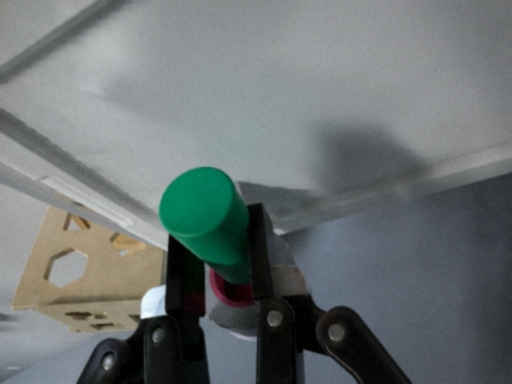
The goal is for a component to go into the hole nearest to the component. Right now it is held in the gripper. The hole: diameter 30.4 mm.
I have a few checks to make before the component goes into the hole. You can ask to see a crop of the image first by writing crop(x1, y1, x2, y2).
crop(120, 150, 310, 340)
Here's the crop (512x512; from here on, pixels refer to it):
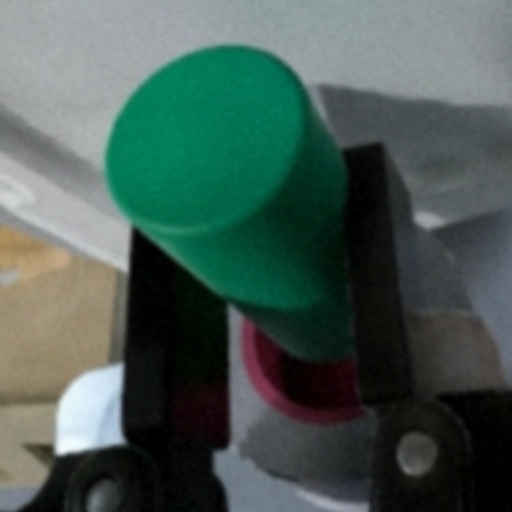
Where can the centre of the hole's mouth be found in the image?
(329, 327)
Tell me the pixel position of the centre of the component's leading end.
(332, 289)
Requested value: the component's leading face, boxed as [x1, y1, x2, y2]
[262, 220, 405, 364]
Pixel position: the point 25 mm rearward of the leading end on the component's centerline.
(291, 239)
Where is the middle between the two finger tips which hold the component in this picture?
(278, 190)
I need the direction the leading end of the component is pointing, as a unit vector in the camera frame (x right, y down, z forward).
[0.24, 0.51, 0.82]
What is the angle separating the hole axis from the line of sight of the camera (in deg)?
23
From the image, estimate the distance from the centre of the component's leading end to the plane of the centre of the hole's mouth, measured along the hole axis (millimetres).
4.3
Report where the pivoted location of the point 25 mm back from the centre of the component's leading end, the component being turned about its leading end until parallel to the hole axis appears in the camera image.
(300, 234)
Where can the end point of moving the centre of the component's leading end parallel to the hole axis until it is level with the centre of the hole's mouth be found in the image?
(337, 296)
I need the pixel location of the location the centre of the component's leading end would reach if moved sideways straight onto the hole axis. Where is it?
(324, 320)
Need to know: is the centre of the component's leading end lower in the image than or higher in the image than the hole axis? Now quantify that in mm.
6.2 mm higher
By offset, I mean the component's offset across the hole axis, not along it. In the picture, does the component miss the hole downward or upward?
It misses upward in the picture.
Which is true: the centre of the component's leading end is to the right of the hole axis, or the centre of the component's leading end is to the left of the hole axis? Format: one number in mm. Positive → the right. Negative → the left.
1.3
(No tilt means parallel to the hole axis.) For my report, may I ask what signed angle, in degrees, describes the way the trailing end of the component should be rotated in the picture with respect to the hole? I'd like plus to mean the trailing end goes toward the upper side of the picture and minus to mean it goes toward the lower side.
+2°
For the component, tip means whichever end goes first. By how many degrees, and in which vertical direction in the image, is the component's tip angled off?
2° up
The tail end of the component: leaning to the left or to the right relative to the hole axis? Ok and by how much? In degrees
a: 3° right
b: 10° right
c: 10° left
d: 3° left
d
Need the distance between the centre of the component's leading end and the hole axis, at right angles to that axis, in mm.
6.3
